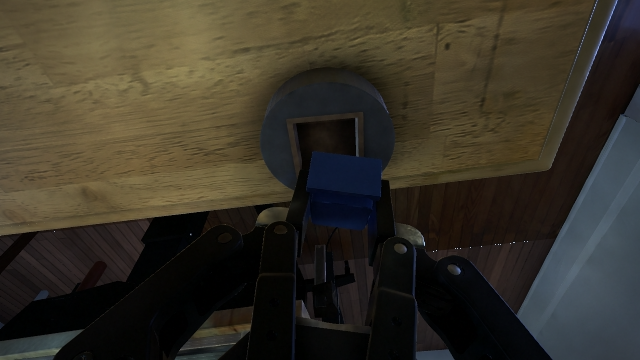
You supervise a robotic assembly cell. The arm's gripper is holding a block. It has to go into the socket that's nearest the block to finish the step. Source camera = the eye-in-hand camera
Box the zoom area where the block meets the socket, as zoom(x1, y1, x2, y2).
zoom(280, 100, 450, 270)
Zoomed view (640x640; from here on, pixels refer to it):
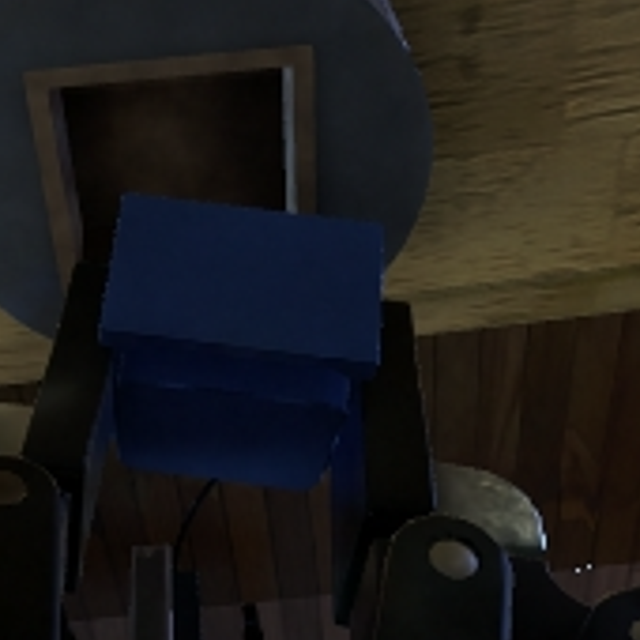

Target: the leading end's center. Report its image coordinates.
(241, 275)

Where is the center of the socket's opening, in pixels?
(178, 181)

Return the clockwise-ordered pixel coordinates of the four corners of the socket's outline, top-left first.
(46, 88), (292, 65), (296, 263), (79, 282)

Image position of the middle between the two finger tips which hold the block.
(233, 339)

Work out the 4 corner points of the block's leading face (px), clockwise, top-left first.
(122, 191), (385, 222), (341, 346), (122, 318)

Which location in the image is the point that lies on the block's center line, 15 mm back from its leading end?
(230, 376)

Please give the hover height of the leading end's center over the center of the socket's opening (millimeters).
19.1

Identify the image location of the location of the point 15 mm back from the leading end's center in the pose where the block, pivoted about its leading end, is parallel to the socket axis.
(251, 349)

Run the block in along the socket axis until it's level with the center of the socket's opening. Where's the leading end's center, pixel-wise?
(231, 195)

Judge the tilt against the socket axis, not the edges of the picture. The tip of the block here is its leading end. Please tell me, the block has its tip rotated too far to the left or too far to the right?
Too far to the right.

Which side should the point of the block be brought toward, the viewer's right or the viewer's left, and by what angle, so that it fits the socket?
The viewer's left, 10.5°

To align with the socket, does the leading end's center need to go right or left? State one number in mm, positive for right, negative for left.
-7.4

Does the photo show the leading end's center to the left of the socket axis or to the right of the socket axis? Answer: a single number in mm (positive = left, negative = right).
-7.4

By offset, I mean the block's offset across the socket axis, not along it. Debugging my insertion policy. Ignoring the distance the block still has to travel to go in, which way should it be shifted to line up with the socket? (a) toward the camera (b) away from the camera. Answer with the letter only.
a

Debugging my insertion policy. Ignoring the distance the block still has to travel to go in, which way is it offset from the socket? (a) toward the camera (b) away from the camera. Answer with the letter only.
b

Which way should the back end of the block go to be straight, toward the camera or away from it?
Toward the camera, by 20.3°.

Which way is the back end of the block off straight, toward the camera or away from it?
Away from the camera, by 20.3°.

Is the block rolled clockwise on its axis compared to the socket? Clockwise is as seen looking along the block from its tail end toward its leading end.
yes

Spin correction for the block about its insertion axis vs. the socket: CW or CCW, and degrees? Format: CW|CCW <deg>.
CCW 8.0

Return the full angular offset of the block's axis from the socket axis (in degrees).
22.8
